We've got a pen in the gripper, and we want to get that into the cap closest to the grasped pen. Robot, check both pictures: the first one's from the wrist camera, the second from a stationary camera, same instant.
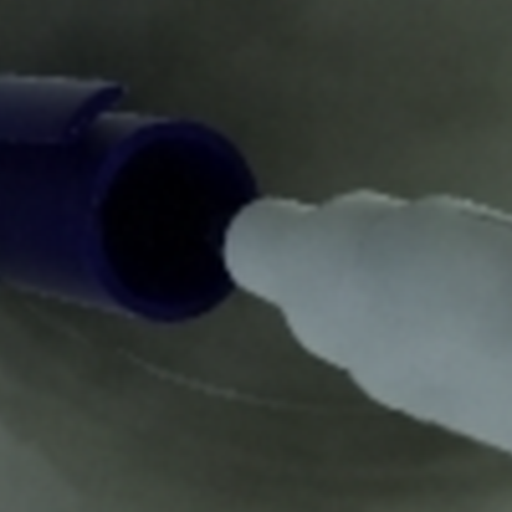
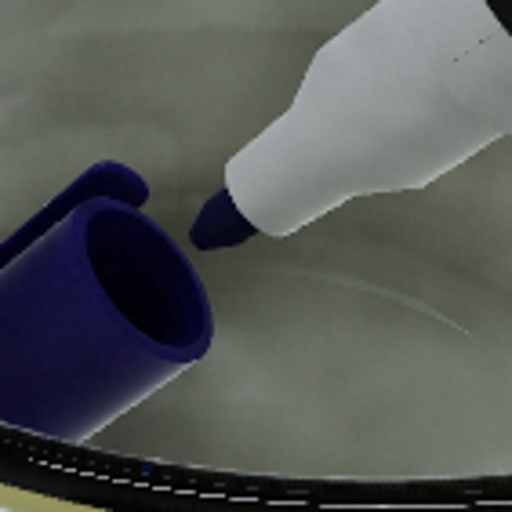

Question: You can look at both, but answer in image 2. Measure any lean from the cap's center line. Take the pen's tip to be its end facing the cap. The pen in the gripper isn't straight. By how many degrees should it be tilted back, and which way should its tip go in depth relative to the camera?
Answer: 6°, tip toward the camera
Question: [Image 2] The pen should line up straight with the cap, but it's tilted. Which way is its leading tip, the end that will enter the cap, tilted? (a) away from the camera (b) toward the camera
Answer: a
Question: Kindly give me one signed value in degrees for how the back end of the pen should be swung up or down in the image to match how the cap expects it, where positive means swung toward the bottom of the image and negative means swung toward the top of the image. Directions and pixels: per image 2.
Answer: -2°
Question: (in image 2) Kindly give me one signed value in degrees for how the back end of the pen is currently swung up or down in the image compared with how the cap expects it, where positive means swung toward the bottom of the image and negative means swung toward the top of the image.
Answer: +2°
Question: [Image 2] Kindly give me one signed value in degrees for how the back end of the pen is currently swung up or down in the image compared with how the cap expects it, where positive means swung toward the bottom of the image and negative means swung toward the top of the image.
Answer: +2°
